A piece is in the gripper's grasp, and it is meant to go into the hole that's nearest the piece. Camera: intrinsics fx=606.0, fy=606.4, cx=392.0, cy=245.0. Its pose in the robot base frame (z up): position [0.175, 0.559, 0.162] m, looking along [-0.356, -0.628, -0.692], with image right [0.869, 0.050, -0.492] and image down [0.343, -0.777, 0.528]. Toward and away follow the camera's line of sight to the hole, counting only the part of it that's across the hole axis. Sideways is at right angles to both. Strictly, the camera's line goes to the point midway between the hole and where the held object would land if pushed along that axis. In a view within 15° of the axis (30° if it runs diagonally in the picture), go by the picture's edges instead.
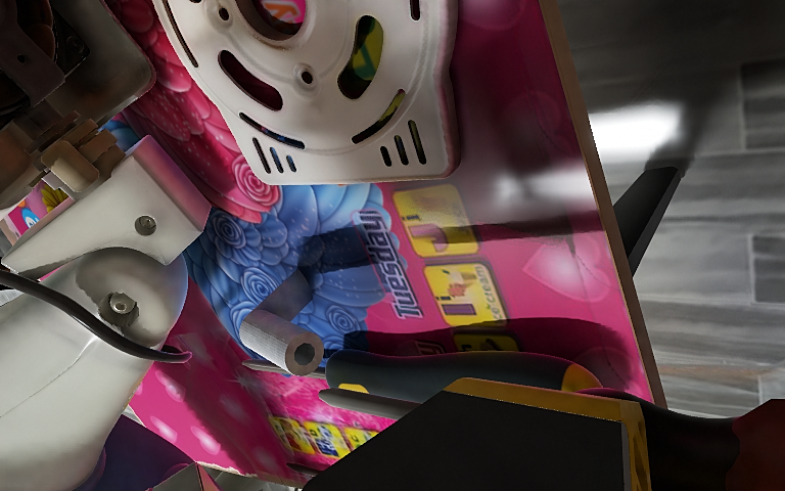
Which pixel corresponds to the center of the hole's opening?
(304, 354)
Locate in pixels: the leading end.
(321, 394)
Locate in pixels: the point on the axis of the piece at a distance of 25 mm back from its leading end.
(376, 405)
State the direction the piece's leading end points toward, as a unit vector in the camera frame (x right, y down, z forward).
[-0.77, 0.01, 0.63]
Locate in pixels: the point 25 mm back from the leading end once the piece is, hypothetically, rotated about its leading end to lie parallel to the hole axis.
(363, 419)
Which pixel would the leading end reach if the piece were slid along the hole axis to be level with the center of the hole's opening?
(295, 378)
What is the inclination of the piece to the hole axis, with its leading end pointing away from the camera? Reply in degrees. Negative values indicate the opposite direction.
-6.7
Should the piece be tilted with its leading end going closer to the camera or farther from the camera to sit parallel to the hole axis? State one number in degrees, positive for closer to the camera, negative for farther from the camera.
-6.7
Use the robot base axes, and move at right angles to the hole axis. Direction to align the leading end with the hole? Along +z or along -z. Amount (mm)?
7 mm -z
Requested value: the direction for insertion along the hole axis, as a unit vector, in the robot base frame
[-0.85, -0.42, -0.31]
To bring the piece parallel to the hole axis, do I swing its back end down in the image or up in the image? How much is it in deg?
13.4 degrees down
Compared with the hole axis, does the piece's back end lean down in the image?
no
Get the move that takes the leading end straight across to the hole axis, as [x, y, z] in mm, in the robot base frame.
[-0.4, 6.0, -7.0]
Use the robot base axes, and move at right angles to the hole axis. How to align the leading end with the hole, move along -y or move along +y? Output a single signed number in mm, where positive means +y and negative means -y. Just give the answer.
6
